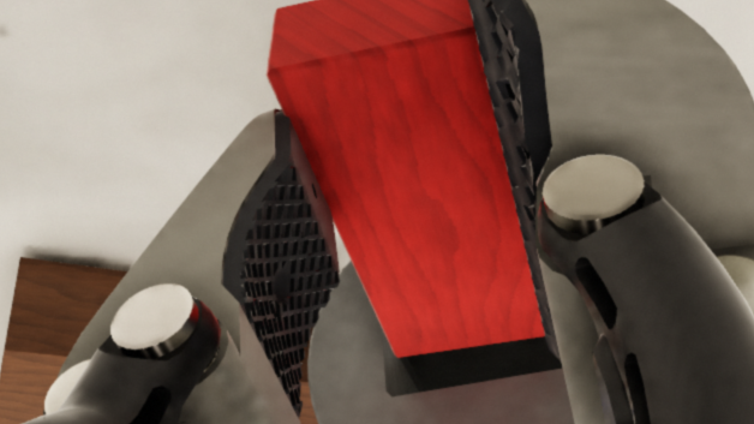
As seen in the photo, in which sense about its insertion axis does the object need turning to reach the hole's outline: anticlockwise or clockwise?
anticlockwise
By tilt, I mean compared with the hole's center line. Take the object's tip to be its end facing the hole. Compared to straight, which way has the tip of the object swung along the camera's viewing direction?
Toward the camera
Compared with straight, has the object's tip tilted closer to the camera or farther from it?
Closer to the camera.
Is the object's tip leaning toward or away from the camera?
It's leaning toward the camera.
